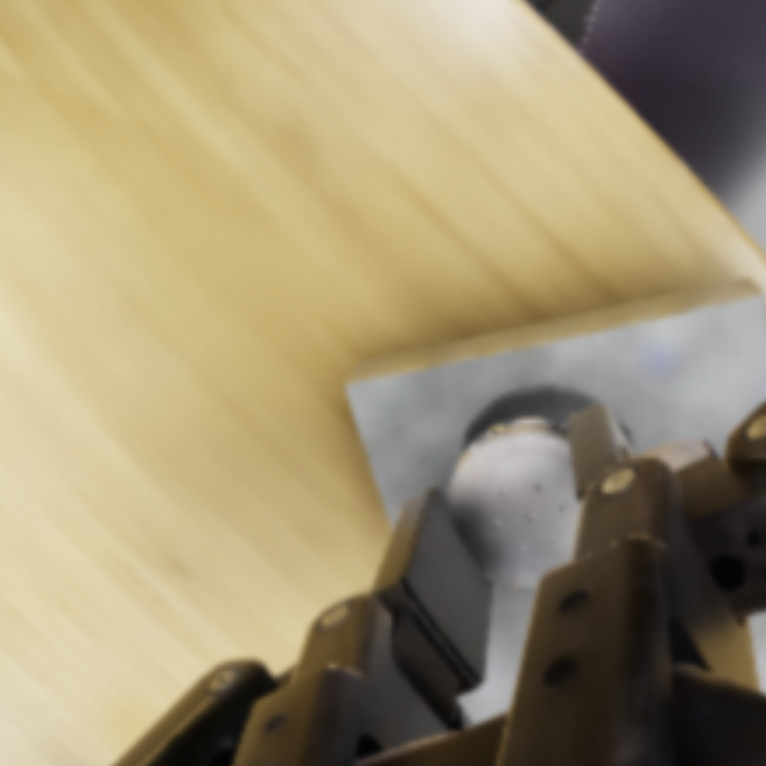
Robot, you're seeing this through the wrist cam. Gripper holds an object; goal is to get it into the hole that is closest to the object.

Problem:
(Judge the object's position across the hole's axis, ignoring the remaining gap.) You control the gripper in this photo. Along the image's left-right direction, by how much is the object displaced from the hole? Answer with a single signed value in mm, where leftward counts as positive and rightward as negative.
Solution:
+2 mm

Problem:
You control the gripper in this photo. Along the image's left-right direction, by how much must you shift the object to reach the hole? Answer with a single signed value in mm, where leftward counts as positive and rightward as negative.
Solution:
-2 mm

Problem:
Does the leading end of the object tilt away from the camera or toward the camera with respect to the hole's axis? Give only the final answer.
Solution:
away

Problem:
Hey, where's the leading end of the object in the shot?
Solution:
(533, 496)

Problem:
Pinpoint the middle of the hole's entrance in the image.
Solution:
(547, 470)

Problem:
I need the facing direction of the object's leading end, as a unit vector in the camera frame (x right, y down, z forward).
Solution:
[0.05, -0.05, 1.00]

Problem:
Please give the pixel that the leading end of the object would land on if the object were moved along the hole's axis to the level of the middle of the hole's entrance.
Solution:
(537, 469)

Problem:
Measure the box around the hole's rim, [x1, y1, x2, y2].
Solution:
[458, 386, 637, 547]

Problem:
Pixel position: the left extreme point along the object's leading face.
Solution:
(452, 485)

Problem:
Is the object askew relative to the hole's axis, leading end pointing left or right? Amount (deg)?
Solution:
0.0°

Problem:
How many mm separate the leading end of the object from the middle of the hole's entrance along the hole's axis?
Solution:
12 mm

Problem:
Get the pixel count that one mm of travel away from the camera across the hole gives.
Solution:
4.5

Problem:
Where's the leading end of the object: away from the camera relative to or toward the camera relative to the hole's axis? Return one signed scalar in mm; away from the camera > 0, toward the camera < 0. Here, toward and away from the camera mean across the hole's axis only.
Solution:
0

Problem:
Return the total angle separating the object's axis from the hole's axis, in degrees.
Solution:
8.3°
